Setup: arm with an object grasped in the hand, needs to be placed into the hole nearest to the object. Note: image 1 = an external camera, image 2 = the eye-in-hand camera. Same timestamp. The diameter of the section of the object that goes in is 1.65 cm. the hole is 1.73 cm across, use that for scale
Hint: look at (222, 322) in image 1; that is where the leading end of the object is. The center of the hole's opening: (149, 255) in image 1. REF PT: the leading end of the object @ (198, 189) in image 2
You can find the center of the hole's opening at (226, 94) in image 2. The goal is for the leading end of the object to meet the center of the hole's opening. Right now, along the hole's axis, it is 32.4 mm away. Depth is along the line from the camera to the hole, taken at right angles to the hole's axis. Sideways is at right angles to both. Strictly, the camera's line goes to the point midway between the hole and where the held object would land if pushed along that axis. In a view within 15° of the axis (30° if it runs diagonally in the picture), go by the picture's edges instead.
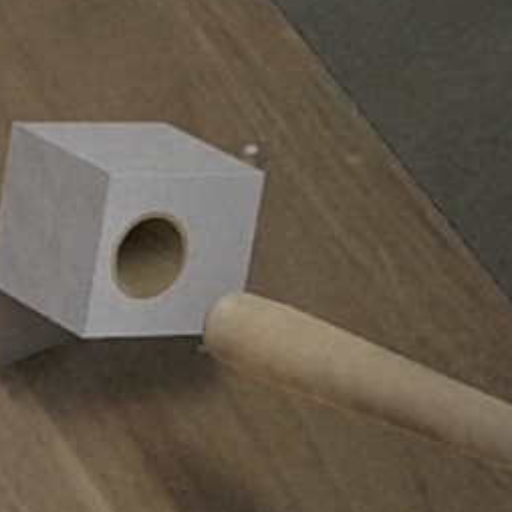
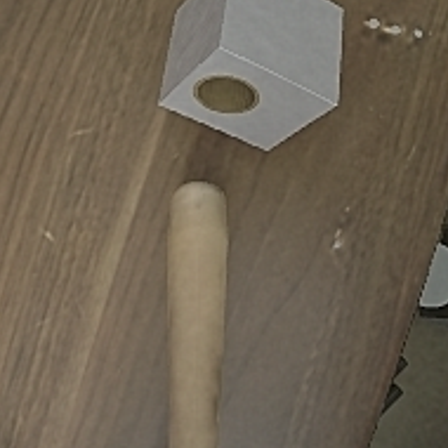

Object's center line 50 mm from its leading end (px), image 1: (385, 387)
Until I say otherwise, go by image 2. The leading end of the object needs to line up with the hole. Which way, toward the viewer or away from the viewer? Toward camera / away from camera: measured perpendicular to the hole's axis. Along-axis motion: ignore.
Toward
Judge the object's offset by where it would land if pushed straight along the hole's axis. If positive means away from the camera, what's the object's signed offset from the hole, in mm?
+3.1 mm
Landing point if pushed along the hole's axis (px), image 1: (138, 275)
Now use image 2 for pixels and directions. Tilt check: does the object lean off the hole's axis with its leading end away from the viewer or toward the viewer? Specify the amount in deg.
0 deg
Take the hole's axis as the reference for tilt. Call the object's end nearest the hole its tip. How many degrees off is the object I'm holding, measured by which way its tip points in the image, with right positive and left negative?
-7°
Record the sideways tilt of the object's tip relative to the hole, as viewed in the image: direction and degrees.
Left, 7°
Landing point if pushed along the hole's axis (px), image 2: (212, 98)
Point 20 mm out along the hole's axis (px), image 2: (218, 149)
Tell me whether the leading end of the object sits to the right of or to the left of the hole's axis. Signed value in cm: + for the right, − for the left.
-0.38
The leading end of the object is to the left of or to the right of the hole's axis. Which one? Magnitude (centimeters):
Left, 0.38 cm
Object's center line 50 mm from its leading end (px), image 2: (195, 357)
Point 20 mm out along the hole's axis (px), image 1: (201, 283)
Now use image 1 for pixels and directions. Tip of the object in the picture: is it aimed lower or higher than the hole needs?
lower
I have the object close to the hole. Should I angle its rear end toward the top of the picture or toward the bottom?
Bottom
